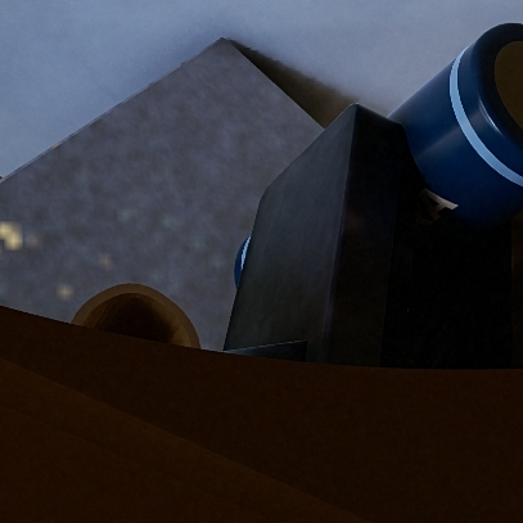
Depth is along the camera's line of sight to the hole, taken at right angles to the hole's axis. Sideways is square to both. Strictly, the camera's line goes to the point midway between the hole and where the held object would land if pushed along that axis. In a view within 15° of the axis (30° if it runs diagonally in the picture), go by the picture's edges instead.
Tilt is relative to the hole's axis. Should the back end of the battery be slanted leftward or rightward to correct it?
It should be slanted leftward.

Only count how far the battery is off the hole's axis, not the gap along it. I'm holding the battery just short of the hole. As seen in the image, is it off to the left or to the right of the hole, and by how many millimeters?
To the right, 10 mm

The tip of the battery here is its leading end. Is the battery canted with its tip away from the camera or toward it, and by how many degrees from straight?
Tip away from the camera, 5°

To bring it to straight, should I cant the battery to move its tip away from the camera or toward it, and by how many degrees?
Tip toward the camera, 5°
